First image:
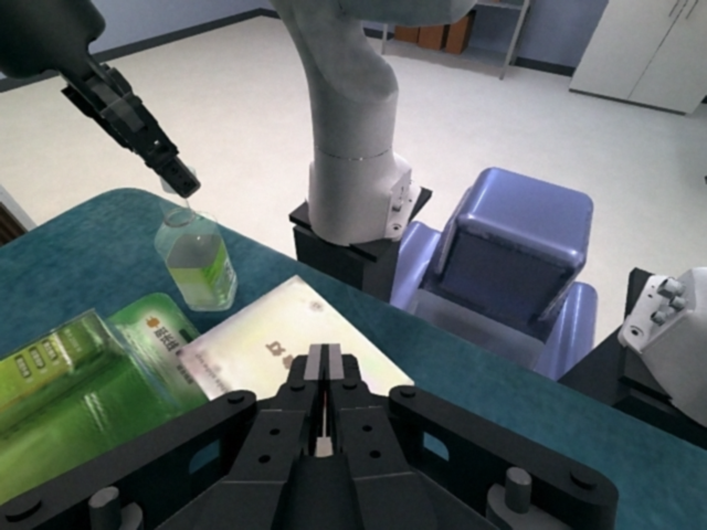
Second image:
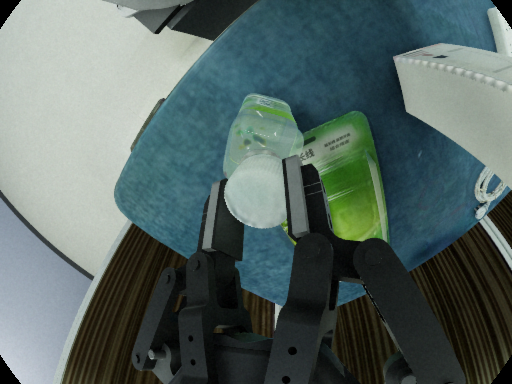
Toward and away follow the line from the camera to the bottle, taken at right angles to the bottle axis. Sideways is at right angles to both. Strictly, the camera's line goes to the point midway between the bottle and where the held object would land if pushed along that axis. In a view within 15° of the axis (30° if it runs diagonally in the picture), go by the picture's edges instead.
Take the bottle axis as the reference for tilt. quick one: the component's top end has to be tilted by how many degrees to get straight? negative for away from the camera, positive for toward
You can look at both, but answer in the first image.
+9°
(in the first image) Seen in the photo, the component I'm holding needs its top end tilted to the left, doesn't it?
Yes
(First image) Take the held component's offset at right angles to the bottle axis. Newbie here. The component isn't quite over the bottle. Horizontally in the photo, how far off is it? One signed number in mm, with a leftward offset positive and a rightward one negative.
-12 mm
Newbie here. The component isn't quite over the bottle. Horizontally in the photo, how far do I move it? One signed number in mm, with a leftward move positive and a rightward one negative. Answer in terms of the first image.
+12 mm
